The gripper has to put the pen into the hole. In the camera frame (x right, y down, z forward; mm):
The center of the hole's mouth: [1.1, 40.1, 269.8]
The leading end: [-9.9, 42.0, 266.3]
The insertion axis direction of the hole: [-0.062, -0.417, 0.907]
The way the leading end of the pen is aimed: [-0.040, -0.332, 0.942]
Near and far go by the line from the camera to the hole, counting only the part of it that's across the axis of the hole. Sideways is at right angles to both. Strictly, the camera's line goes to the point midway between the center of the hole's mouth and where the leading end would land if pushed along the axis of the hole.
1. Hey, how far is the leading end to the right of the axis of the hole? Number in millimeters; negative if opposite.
-11
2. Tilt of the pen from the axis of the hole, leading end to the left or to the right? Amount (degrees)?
Right, 1°
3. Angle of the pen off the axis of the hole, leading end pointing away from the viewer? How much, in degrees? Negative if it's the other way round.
5
